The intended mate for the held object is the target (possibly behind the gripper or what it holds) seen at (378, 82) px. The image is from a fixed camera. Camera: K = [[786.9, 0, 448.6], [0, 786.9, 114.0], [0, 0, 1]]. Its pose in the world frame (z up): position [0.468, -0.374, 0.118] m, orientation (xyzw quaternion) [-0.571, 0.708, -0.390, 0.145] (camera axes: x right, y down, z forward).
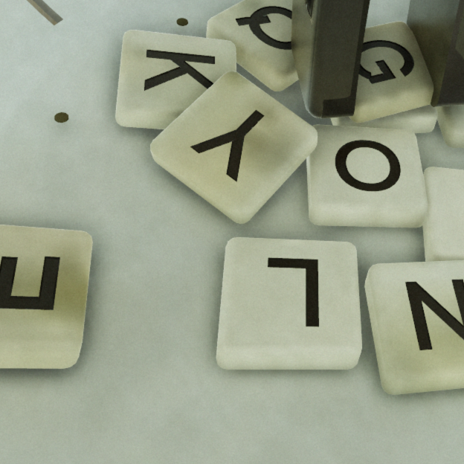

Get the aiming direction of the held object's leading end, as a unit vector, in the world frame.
[0.03, -0.06, -1.00]
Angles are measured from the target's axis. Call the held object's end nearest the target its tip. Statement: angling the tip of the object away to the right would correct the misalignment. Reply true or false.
false
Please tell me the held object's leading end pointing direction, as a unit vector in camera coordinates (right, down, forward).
[-0.19, 0.69, 0.70]
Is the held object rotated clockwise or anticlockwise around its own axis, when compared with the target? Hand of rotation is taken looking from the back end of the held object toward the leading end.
anticlockwise
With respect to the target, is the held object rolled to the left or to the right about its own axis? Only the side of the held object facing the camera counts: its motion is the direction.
right
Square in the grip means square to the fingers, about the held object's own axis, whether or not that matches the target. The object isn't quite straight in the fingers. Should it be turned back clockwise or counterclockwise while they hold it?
It should be turned back clockwise, 13 degrees.
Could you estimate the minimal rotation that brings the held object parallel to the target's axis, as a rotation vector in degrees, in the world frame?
[4, 2, 0]
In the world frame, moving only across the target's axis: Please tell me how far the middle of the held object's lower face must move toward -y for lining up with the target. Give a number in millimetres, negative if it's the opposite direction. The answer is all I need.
+0.4
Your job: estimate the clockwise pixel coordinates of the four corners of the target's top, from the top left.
[317, 49], [412, 48], [441, 115], [339, 120]
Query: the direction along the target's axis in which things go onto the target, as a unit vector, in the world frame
[0.00, 0.00, -1.00]
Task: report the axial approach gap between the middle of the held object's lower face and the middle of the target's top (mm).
1.3
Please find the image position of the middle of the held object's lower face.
[378, 78]
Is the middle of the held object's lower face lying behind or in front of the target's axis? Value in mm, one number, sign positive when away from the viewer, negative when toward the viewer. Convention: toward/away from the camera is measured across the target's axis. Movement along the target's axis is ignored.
-0.5
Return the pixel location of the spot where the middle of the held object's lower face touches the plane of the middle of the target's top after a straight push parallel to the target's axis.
[377, 83]
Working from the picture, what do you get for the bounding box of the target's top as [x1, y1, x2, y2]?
[317, 48, 441, 120]
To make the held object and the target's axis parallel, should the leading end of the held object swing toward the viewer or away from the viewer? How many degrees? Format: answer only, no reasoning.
3° toward
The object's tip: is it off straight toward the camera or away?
Away, by 3°.
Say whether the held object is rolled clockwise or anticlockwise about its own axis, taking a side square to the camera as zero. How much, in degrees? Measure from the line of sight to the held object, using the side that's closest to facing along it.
33° anticlockwise
